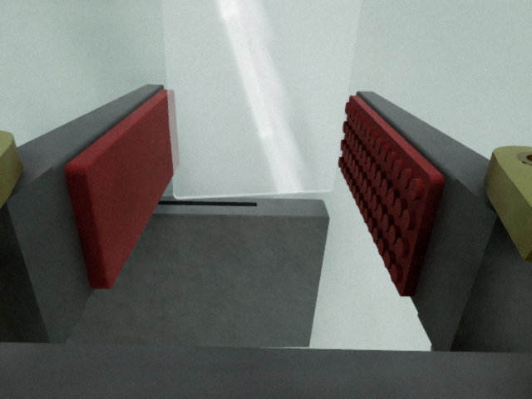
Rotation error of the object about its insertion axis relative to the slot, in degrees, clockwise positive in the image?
-10.0

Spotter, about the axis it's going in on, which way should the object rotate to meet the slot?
Clockwise

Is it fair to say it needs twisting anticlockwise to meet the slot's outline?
No

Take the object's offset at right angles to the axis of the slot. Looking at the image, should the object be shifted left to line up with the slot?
Yes

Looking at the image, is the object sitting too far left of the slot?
No

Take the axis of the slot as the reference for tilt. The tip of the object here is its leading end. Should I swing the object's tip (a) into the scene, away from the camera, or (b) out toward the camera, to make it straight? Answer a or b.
a

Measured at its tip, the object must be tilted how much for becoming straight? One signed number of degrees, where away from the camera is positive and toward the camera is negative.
+3.3°

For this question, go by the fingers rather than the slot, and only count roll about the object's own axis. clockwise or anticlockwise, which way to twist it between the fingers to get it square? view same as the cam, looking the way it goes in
clockwise

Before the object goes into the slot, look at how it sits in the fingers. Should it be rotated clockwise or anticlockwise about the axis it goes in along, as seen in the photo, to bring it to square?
It should be rotated clockwise.

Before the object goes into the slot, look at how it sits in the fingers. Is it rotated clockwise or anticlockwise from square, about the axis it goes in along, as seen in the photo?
It's rotated anticlockwise from square.
